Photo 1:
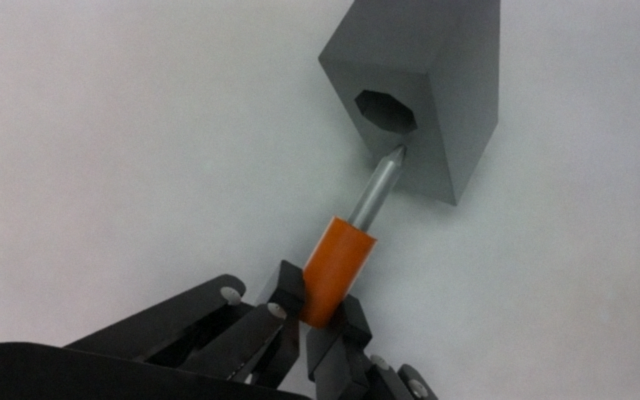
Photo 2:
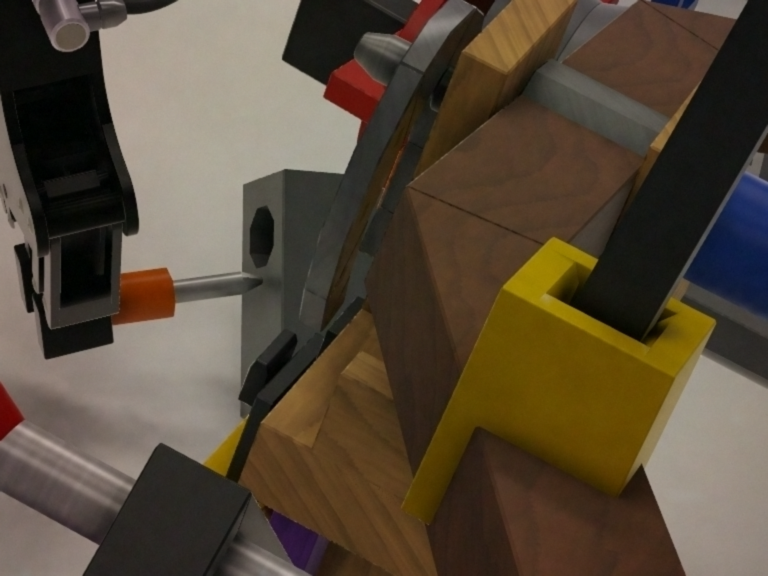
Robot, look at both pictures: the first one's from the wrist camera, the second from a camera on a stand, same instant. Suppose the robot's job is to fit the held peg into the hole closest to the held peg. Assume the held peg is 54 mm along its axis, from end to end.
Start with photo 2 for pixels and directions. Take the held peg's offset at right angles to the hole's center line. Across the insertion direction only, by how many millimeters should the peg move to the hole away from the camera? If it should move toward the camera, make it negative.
+4.4 mm
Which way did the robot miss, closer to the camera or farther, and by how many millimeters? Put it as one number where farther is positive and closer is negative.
-4.4 mm
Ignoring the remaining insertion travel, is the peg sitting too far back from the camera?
No.
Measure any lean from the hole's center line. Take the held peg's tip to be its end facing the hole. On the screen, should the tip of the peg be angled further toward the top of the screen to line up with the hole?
No
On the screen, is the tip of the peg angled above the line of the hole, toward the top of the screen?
Yes
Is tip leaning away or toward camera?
toward
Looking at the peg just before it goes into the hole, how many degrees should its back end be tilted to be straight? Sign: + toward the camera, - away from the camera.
+5°
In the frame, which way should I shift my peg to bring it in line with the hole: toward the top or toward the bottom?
top
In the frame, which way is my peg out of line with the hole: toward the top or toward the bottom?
bottom
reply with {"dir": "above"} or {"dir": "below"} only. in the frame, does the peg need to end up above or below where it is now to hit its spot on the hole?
{"dir": "above"}
